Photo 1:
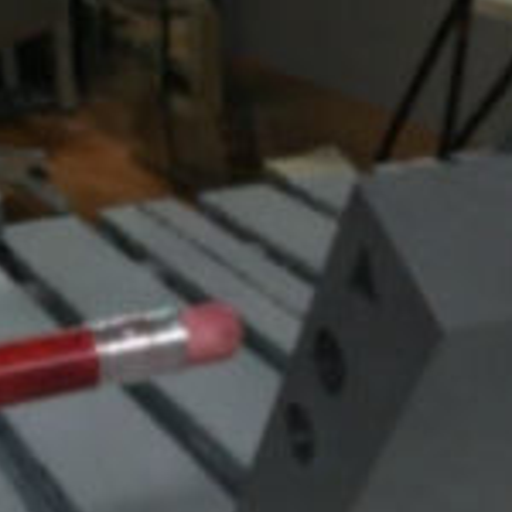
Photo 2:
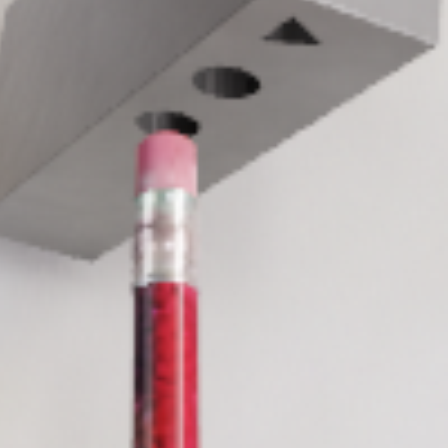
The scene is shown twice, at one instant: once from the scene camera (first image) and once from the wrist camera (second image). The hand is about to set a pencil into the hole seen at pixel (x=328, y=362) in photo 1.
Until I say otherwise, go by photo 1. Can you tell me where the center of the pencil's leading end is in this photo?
[230, 329]

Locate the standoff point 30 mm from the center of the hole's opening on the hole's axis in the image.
[101, 409]

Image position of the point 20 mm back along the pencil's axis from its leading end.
[82, 358]

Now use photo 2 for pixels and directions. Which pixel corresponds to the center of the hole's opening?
[225, 82]

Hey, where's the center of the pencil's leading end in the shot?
[166, 142]

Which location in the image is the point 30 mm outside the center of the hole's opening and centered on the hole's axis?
[201, 310]

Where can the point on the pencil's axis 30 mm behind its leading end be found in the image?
[166, 384]

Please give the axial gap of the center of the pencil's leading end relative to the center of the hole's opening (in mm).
10.8 mm

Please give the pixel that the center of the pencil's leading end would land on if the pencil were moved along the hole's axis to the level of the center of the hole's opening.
[176, 63]

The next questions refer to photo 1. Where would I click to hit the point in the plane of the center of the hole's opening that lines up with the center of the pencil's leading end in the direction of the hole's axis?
[306, 315]

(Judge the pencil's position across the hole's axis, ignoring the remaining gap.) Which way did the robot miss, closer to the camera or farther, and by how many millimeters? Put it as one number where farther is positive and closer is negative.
+3.6 mm

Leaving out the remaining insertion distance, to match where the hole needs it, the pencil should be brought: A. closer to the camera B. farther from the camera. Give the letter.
A

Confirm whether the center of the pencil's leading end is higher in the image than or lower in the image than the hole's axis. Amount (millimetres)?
higher, 6.5 mm

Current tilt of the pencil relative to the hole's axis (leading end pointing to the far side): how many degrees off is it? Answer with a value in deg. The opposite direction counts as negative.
7

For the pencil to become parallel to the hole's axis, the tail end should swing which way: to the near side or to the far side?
far side

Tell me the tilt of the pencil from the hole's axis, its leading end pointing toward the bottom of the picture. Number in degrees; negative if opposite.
-1
